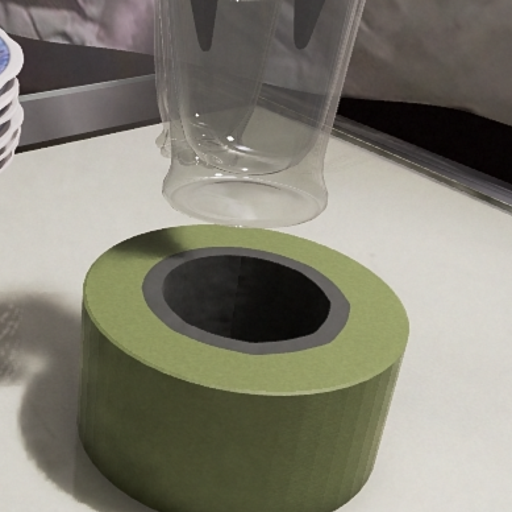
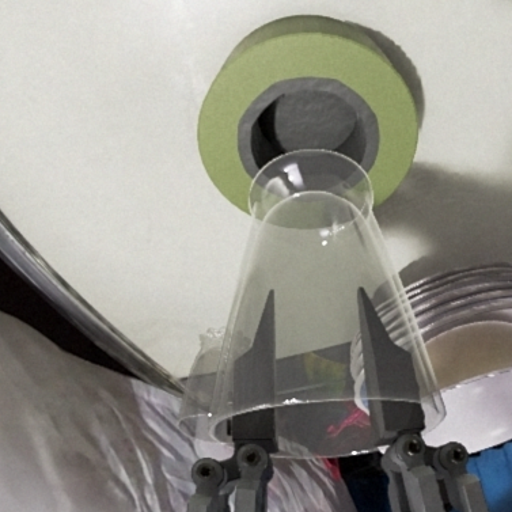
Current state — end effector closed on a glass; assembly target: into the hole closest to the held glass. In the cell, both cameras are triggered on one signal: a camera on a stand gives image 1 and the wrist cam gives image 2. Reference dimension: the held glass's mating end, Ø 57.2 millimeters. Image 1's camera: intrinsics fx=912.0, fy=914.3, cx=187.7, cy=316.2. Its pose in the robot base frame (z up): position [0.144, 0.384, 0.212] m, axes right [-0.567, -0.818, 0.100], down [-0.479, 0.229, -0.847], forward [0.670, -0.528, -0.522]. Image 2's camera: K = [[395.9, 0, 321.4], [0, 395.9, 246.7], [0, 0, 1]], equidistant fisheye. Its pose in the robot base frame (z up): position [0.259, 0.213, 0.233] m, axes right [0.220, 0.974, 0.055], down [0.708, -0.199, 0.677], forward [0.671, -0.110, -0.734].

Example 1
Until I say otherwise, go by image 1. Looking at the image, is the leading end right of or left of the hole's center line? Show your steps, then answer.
Leading end at [244, 202], hole at [246, 295]
Gap along the axis ≈ 30.9 mm
Pushed straight in, it lands at [233, 279]
Its miss has a component of 15.4 px left
Scale that way ≈ 2.79 px/mm
Offset = 15.4 / 2.79 = 5.5 mm
Final answer: left
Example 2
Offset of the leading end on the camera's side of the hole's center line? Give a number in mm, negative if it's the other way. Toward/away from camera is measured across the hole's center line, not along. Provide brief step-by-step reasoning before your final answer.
Image 1: leading end at [244, 202], hole at [246, 295]
Image 2: leading end at [310, 196], hole at [308, 143]
Let g be the gap along the axis, d the offset away from image 1's camera, and s the offset to the right in image 1
s ≈ -5.5 mm
In image 1 it looks 31.8 mm out along the axis: 0.87 g + 0.49 d = 31.8
In image 2 it looks -0.4 mm across the axis (right is positive): -0.51 d - 0.86 s = -0.4
Solving: g = 30.9 mm, d = 10.1 mm
Final answer: -10.1
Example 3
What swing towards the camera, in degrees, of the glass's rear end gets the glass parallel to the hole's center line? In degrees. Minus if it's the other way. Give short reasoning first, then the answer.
If it were straight, the glass would be seen about 66° from end-on
It's seen about 72° from end-on
Its rear end leans 72 - 66 = 6° farther from the camera, so its leading end points closer to the camera
Final answer: 6
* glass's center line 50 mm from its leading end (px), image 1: [255, 53]
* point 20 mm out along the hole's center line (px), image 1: [254, 245]
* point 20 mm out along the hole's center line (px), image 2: [309, 163]
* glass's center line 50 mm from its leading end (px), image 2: [316, 285]
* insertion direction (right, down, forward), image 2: [-0.06, -0.68, 0.73]
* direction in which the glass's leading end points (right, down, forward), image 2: [-0.07, -0.76, 0.65]
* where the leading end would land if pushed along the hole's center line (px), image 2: [308, 162]
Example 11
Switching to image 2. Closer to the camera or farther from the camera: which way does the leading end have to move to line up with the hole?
closer
